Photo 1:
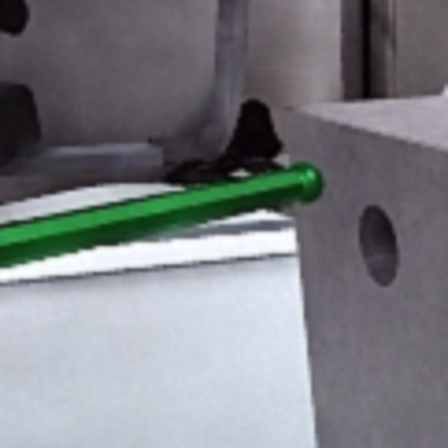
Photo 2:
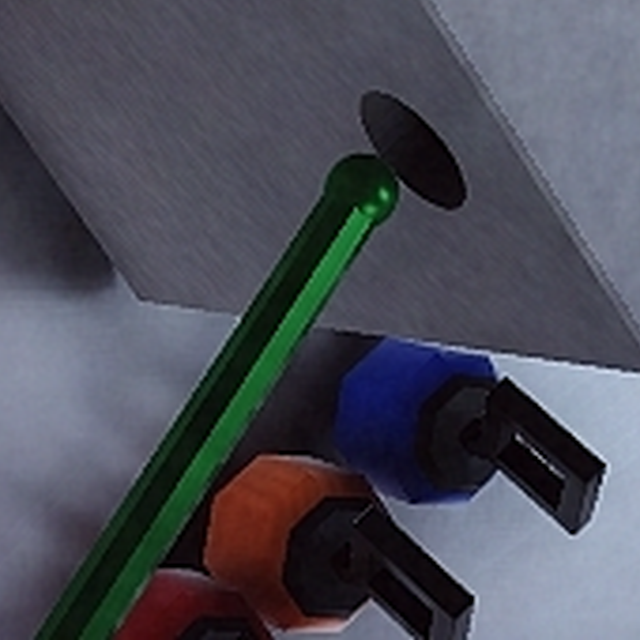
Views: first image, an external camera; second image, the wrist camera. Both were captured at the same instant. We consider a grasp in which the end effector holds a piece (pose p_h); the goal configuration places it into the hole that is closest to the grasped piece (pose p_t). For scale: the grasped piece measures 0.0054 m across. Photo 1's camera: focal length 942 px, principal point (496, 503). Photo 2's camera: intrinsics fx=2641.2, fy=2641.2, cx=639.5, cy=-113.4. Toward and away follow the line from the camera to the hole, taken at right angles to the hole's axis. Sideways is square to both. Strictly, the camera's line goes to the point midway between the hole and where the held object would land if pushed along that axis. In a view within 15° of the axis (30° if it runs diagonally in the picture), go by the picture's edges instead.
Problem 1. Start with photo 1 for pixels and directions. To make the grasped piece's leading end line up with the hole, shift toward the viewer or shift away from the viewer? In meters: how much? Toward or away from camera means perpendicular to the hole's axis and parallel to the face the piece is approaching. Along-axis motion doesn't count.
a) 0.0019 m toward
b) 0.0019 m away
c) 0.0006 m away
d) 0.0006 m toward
a
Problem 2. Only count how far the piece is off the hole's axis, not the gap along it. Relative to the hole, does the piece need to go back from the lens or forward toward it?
Forward toward the lens, 1.9 mm.
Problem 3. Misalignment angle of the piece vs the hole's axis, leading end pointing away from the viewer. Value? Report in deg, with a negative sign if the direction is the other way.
16.4
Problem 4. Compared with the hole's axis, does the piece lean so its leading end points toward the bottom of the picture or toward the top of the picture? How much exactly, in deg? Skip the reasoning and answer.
4.6° up
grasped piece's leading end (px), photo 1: (318, 180)
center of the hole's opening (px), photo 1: (378, 245)
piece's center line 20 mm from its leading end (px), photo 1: (193, 206)
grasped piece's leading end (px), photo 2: (381, 159)
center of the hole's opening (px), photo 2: (412, 150)
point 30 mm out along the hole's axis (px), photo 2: (106, 417)
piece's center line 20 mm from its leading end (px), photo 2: (224, 403)
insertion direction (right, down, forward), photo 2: [0.66, -0.56, 0.50]
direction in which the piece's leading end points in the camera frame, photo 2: [0.49, -0.78, 0.39]
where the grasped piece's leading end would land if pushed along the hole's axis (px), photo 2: (443, 106)
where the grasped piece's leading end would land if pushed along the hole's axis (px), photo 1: (360, 175)
